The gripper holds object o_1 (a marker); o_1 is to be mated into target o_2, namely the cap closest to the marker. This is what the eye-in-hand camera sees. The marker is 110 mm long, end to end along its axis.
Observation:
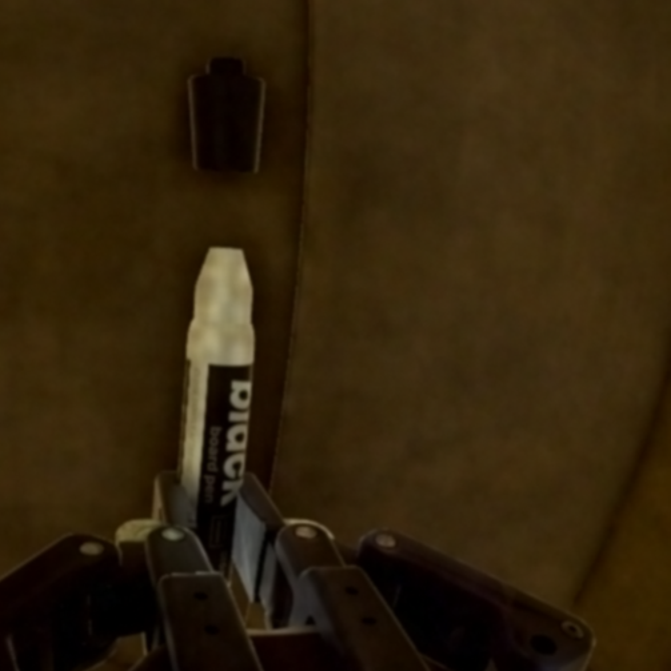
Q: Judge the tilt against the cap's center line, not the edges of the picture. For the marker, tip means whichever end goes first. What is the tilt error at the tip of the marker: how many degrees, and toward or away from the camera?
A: 10° away from the camera

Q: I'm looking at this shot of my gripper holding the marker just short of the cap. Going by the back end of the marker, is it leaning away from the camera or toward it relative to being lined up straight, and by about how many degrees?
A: Toward the camera, 10°
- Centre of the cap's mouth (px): [225, 169]
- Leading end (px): [225, 248]
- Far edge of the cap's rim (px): [225, 169]
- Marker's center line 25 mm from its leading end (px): [220, 345]
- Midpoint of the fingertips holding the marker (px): [201, 501]
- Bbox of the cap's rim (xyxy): [195, 168, 255, 171]
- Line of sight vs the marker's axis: 88°
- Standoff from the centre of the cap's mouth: 20 mm
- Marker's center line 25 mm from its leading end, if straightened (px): [221, 342]
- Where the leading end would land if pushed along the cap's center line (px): [228, 169]
